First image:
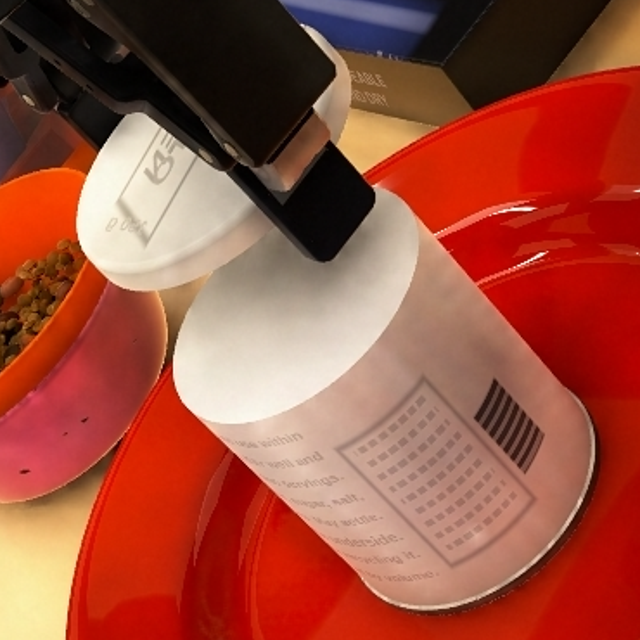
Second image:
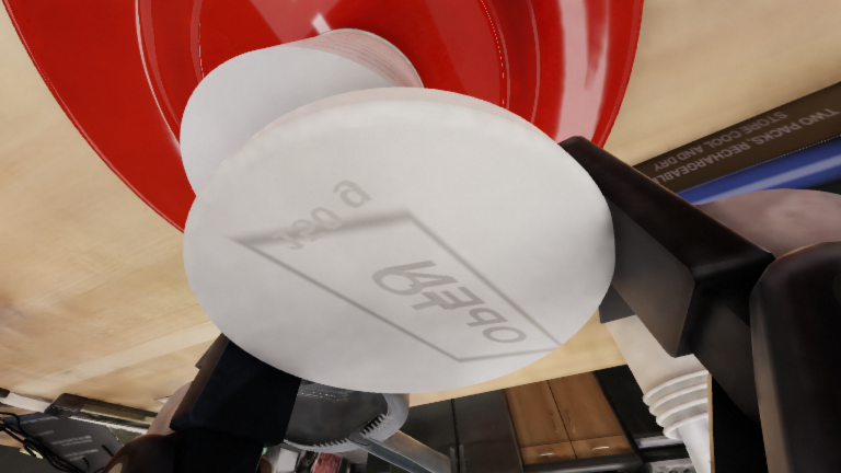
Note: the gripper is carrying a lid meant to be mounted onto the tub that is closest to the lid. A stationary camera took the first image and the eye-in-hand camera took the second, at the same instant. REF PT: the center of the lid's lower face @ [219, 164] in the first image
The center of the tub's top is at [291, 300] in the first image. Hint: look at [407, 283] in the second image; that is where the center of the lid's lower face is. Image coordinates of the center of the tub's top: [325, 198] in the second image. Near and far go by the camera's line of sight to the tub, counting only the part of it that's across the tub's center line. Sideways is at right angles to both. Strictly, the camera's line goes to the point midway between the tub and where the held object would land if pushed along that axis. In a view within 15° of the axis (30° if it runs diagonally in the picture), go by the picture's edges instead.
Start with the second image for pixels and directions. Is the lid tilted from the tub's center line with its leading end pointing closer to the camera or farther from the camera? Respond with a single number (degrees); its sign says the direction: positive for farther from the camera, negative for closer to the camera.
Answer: 0
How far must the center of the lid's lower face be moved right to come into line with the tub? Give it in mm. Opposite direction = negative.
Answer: -24.5
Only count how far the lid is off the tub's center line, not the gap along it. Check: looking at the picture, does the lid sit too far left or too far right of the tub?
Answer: Too far right
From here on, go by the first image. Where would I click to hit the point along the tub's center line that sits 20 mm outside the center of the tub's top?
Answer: [243, 250]
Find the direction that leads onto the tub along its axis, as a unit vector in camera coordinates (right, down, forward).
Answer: [0.63, 0.60, 0.50]
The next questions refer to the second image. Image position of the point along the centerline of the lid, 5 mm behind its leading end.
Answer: [407, 301]
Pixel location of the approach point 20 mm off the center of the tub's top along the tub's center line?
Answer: [305, 242]
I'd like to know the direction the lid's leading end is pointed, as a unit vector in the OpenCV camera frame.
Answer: [-0.03, -0.63, 0.78]
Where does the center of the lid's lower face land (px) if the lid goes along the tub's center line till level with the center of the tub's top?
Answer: [406, 210]
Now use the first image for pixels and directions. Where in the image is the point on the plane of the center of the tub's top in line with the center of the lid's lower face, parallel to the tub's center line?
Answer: [287, 237]
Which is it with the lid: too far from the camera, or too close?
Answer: Too far from the camera, 22.4 mm.
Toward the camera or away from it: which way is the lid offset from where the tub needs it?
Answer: Away
